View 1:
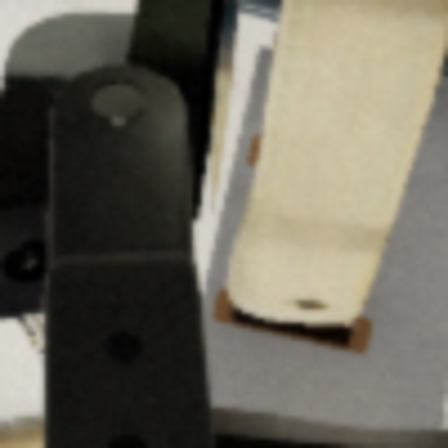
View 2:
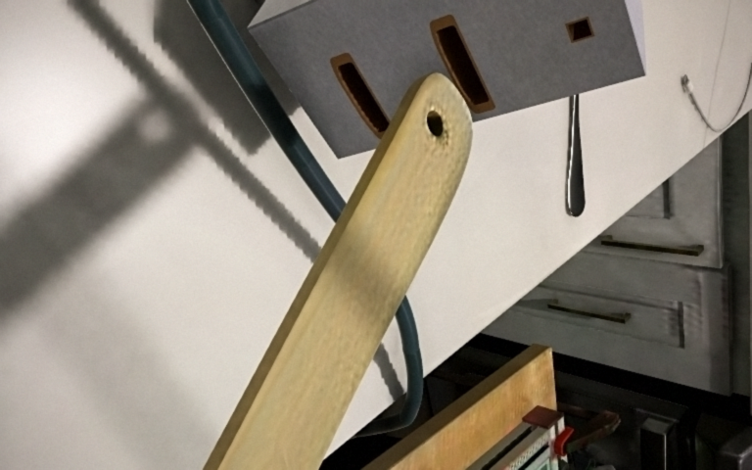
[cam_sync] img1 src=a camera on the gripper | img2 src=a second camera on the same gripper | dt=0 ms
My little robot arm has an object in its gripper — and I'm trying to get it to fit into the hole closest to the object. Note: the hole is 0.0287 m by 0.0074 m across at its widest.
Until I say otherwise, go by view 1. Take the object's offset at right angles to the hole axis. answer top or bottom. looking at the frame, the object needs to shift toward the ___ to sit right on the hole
bottom

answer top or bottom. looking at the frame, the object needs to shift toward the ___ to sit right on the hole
bottom

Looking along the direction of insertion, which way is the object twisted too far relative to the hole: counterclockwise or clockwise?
counterclockwise

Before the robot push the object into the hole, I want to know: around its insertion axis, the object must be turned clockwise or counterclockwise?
Clockwise

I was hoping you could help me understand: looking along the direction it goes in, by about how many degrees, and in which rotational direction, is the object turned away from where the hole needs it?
7.2° counterclockwise

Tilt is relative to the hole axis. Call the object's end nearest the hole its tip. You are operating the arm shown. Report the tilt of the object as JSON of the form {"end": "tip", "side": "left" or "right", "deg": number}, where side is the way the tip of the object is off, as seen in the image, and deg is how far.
{"end": "tip", "side": "left", "deg": 2.4}

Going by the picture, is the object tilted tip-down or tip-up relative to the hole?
tip-down

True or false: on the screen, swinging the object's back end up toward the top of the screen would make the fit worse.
True
